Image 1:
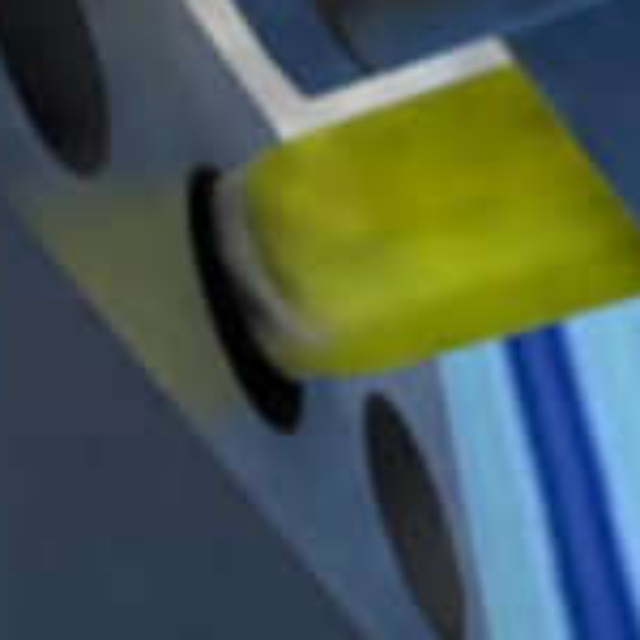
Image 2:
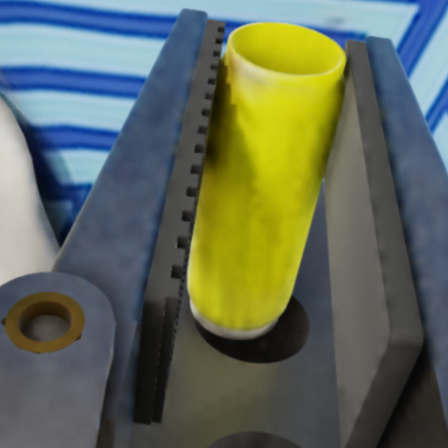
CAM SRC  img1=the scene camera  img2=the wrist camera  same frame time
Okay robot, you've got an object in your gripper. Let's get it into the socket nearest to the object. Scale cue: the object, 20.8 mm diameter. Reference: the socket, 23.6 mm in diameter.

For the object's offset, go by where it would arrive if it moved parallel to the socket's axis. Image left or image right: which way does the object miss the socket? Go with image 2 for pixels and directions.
Image left
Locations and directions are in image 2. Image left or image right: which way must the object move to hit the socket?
Image right
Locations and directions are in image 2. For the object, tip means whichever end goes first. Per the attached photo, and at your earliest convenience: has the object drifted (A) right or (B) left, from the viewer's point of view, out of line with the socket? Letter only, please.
B
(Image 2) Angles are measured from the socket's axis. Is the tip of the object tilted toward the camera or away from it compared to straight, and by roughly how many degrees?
Away from the camera, 3.8°
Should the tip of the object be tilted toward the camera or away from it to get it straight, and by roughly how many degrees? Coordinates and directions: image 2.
Toward the camera, 3.8°
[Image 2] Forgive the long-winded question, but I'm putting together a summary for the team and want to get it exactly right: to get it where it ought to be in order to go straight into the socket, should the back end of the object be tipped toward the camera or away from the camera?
Away
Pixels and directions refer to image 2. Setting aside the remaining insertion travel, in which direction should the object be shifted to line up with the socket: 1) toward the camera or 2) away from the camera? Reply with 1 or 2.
1
